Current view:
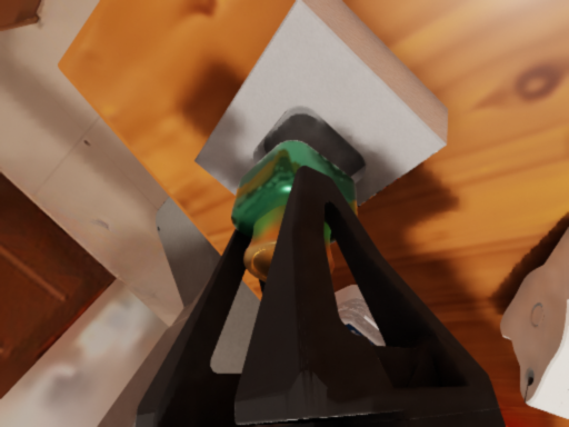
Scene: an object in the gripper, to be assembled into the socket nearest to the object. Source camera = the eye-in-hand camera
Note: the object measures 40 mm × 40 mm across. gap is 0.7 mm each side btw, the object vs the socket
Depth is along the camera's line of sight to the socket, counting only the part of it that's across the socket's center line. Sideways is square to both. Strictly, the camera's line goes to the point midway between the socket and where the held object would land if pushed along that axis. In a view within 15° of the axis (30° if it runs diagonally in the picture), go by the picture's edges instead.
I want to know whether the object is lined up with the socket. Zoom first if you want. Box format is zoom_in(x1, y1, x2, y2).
zoom_in(170, 60, 390, 280)
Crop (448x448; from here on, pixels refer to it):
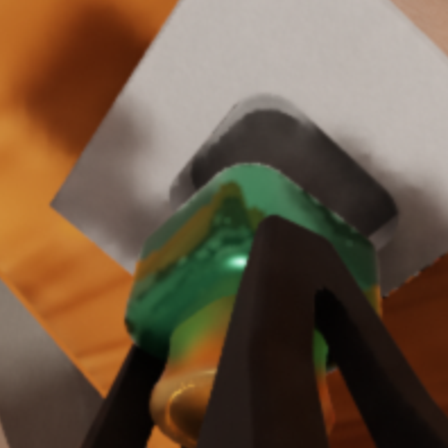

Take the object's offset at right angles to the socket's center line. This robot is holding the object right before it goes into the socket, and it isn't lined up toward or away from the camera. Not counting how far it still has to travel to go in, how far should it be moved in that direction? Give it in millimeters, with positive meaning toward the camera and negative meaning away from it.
+5 mm

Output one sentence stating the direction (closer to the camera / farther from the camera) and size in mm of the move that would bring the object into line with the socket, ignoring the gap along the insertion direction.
Move it 5 mm closer to the camera.
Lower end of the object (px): [257, 250]

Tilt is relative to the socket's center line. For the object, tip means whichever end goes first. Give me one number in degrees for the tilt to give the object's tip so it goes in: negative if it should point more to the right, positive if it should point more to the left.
-18°

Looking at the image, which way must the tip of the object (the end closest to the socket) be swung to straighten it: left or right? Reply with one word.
right
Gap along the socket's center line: 8 mm
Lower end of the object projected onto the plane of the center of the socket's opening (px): [270, 230]

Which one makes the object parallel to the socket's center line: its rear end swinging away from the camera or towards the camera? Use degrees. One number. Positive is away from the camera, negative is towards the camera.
-4
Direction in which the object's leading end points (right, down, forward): [0.10, -0.78, 0.62]
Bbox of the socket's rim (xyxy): [154, 73, 418, 318]

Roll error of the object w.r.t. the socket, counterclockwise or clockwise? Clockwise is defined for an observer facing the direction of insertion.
Clockwise

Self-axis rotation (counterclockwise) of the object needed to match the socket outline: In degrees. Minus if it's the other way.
6
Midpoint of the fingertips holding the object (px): [226, 286]
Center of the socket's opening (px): [276, 210]
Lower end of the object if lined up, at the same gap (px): [263, 231]
